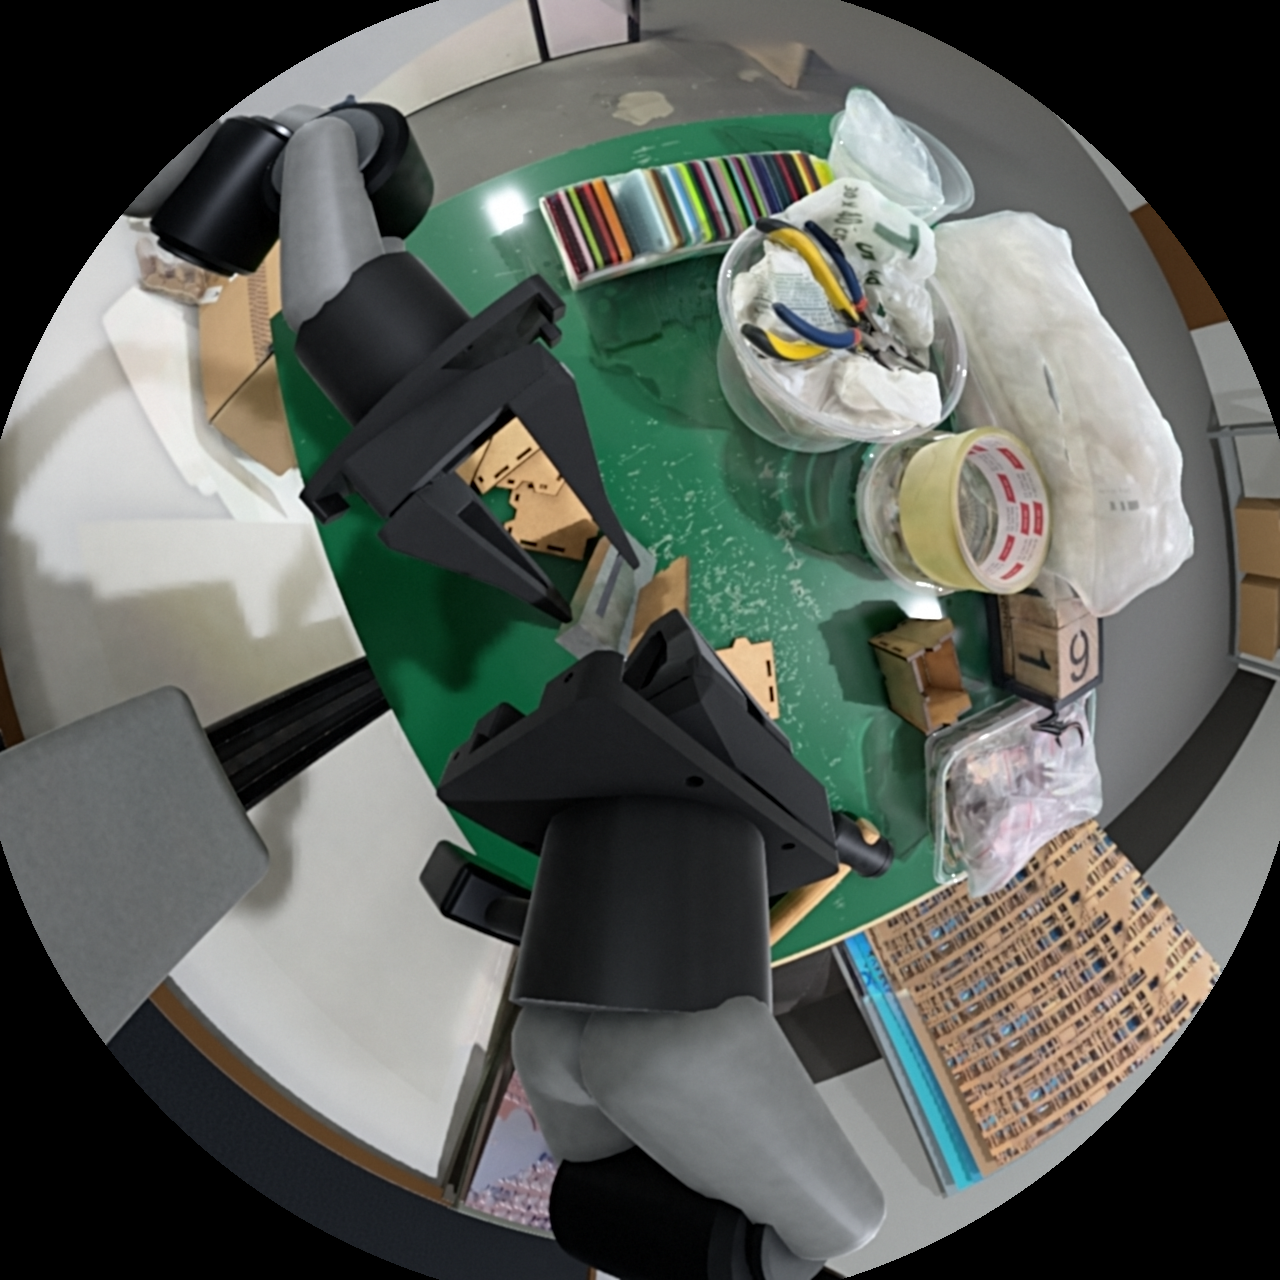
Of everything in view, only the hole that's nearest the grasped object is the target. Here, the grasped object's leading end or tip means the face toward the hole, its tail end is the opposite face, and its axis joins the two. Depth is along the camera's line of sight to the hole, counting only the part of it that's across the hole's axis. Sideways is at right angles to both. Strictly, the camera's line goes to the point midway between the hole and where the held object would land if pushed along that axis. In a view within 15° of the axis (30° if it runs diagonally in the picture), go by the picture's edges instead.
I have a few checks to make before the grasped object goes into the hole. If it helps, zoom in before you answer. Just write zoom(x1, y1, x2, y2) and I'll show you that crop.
zoom(470, 500, 810, 840)
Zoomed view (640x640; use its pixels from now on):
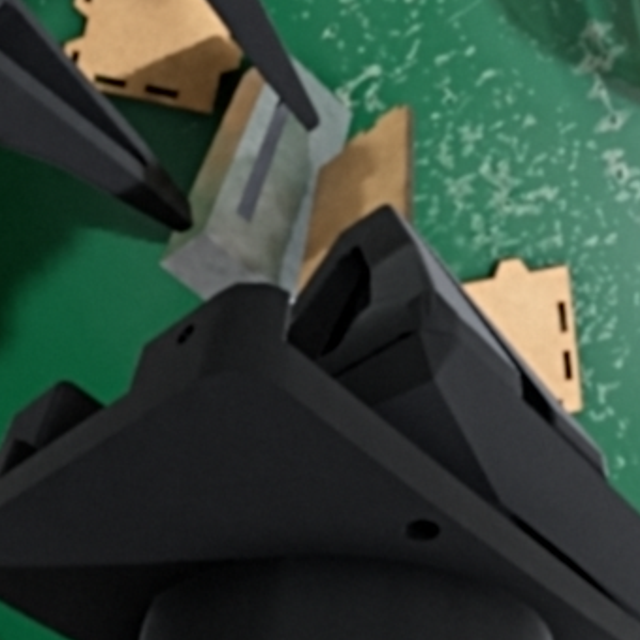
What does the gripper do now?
Tilt the grasped object's tail end 5° toward the viewer, pivoting on its leading end. Move the grasped object 2.42 cm toward the top of the picture and 1.72 cm away from the viewer. Then slide it straight in.
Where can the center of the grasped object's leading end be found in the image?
(312, 231)
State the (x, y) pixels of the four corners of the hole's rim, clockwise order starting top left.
(285, 81), (296, 92), (250, 224), (235, 212)
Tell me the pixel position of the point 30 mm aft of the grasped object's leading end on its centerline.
(406, 166)
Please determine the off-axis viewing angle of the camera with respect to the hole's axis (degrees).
57°
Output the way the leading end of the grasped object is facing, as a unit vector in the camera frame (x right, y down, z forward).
[-0.73, 0.48, 0.49]
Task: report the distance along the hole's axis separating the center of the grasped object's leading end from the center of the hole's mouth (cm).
0.65 cm
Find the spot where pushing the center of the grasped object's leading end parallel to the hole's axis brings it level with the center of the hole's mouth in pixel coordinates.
(294, 243)
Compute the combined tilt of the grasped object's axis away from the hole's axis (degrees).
6°
